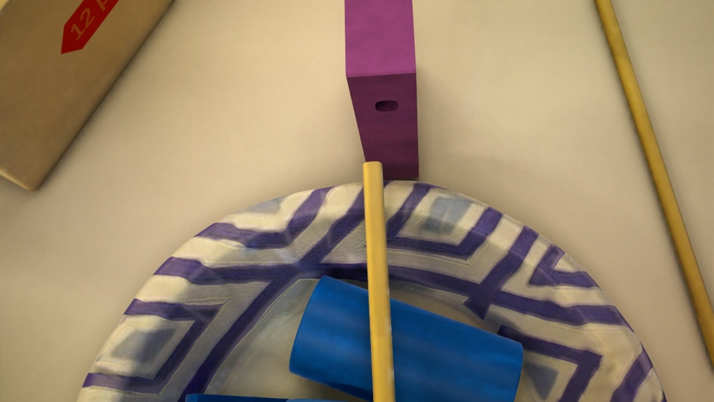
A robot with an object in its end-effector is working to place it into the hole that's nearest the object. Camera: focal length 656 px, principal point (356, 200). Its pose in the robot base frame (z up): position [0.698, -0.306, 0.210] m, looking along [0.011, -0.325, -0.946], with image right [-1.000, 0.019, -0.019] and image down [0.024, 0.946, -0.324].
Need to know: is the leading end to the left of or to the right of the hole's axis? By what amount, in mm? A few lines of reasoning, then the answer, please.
Leading end at (372, 164), hole at (386, 106)
Gap along the axis ≈ 15.5 mm
Pushed straight in, it lands at (370, 110)
Its miss has a component of 16.1 px left
Scale that way ≈ 3.77 px/mm
Offset = 16.1 / 3.77 = 4.3 mm
So: left, 4.3 mm
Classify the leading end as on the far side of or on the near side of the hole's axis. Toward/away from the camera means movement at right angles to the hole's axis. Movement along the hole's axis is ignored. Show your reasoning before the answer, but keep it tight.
Leading end at (372, 164), hole at (386, 106)
Gap along the axis ≈ 15.5 mm
Pushed straight in, it lands at (370, 110)
Its miss has a component of 4.1 px to the far side
Scale that way ≈ 1.72 px/mm
Offset = 4.1 / 1.72 = 2.4 mm
So: far side
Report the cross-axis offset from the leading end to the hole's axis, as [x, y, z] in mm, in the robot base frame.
[-4.2, 0.0, 2.5]
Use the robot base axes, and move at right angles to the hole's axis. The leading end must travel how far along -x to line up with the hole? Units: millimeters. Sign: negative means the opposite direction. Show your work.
Move right ≈ 4.3 mm, along [-1.00, 0.00, 0.03]
Move to the far side ≈ -2.4 mm, along [-0.03, 0.00, -1.00]
x: 4.3 × -1.0 + -2.4 × -0.03 = -4.2 mm
So: 4.2
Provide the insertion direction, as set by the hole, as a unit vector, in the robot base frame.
[0.00, -1.00, 0.00]
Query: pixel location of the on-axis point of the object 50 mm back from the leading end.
(382, 362)
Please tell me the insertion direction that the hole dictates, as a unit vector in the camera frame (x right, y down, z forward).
[-0.02, -0.95, 0.32]
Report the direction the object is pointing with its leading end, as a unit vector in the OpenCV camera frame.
[-0.04, -0.94, 0.33]
